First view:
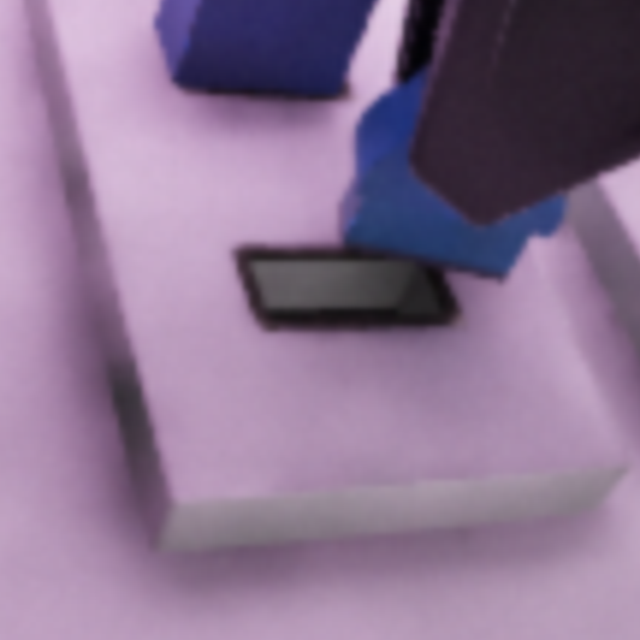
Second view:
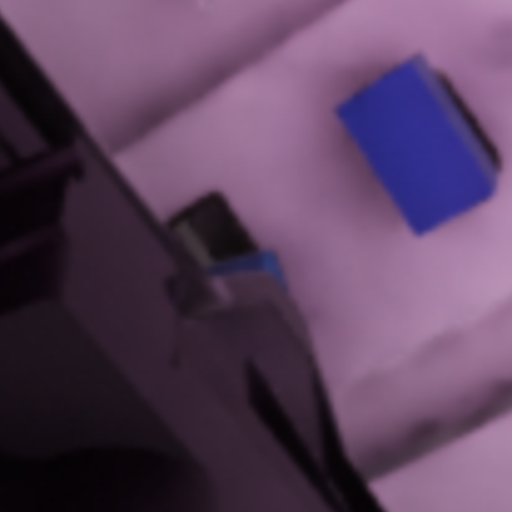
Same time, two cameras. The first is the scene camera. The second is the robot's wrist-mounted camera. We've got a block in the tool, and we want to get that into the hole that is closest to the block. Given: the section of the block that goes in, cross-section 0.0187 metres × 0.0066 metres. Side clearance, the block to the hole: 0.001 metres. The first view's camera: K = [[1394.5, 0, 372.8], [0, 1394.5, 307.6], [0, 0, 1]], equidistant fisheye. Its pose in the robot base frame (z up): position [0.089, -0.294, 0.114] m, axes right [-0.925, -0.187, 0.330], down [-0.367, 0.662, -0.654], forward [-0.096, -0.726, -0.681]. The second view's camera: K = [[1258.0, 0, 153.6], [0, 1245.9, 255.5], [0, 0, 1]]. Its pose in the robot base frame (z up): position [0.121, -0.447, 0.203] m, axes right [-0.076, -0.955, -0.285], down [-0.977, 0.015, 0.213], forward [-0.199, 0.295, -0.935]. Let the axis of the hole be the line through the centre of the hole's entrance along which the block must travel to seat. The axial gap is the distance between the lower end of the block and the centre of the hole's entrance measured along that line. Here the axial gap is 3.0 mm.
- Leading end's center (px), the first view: [422, 243]
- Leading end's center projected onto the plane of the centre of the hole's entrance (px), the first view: [412, 262]
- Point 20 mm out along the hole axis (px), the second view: [196, 300]
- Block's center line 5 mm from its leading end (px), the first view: [438, 211]

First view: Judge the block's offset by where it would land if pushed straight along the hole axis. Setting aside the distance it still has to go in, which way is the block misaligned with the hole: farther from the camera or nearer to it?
Farther

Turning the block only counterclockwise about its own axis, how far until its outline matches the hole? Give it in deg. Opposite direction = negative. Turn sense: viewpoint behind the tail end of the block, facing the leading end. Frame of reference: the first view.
+15

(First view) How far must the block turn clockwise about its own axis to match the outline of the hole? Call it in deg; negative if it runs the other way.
-15

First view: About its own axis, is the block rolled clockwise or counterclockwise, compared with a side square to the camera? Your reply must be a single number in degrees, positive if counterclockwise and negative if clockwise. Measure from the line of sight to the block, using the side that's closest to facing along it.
+23
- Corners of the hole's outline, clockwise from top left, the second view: [171, 228], [215, 200], [287, 311], [242, 337]

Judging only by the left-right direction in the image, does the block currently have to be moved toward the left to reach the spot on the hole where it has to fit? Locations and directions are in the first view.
Yes

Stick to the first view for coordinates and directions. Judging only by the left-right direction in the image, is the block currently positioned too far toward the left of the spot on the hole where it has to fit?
No
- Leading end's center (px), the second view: [273, 309]
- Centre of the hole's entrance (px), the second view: [229, 269]
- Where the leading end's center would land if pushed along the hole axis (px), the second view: [276, 304]
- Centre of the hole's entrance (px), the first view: [349, 286]
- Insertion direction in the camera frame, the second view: [0.29, -0.21, 0.93]
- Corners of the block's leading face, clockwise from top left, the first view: [338, 204], [498, 239], [505, 282], [340, 248]

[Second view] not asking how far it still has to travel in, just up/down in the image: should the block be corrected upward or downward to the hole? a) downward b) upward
b

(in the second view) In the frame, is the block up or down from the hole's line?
It's down from the line in the frame.
